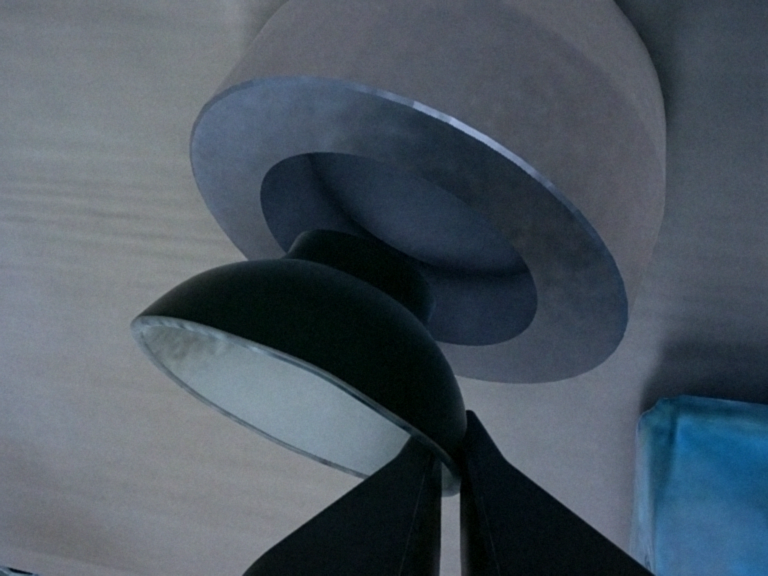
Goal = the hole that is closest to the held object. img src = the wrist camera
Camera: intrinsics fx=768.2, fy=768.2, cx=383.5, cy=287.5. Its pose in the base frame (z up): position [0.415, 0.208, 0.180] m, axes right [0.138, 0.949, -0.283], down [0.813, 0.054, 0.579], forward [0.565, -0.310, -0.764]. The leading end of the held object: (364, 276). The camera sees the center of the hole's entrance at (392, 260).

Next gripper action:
Swing the held object's rear end 3 degrees toward the camera, pivoting on its leading end. Move the held object 3.9 mm right and 4.5 mm toward the camera. Then slide it straight in.

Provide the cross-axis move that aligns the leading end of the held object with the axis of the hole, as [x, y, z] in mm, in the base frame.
[-1.6, 5.4, 1.8]

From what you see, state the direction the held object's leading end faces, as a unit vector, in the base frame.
[-0.40, 0.21, -0.89]

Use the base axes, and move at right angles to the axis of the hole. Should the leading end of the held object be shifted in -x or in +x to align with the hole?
-x
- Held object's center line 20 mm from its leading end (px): (325, 355)
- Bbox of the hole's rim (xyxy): [260, 152, 536, 345]
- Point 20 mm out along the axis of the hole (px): (352, 336)
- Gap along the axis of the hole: 4.4 mm
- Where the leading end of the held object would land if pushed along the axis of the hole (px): (372, 260)
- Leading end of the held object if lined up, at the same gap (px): (384, 276)
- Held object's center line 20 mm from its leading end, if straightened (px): (323, 352)
